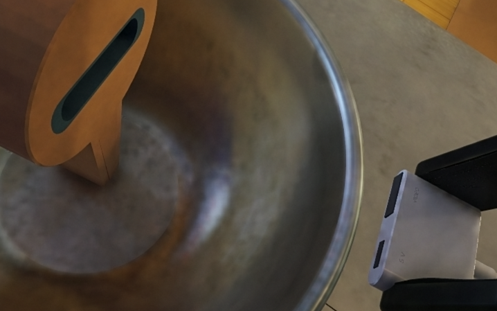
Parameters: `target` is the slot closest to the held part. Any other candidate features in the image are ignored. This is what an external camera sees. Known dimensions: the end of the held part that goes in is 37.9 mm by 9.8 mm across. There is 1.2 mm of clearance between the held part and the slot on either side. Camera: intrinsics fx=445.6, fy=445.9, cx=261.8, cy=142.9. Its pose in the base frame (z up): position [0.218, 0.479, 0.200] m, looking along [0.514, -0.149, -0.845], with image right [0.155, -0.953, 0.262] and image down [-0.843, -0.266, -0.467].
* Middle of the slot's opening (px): (102, 67)
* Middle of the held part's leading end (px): (385, 222)
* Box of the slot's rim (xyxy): [61, 19, 137, 121]
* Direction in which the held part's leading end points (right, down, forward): [-0.90, -0.44, -0.01]
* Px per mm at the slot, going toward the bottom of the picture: 3.3
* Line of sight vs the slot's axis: 70°
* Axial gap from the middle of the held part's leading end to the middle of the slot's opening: 94.2 mm
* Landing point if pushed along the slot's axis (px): (88, 72)
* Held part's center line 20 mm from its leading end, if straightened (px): (446, 253)
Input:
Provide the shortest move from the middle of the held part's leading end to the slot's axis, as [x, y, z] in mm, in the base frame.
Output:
[6.7, -1.6, -5.3]
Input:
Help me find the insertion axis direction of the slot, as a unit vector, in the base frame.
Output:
[0.23, 0.97, 0.00]
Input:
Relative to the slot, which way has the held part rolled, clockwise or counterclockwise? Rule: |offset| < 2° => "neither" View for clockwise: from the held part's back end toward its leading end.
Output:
neither
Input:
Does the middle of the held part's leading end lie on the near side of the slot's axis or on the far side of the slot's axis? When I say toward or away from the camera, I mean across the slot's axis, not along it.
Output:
Near side
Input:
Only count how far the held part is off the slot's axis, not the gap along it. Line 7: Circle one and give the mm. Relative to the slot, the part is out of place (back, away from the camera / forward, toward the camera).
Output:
Forward, toward the camera, 8.1 mm
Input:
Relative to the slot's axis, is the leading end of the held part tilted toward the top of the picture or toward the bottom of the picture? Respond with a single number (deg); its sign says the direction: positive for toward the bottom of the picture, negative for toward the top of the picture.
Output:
+1
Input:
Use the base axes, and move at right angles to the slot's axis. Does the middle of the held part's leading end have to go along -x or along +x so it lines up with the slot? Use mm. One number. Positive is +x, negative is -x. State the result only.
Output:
+6.7
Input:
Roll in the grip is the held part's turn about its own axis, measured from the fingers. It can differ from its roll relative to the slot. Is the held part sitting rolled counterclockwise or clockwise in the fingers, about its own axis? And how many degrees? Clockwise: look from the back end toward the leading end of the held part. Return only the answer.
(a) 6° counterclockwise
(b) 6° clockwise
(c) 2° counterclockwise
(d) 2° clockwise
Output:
d
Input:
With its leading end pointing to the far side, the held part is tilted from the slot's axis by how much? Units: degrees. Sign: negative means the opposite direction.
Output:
+1
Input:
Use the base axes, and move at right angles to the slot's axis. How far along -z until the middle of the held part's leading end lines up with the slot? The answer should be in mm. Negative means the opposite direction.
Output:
+5.3
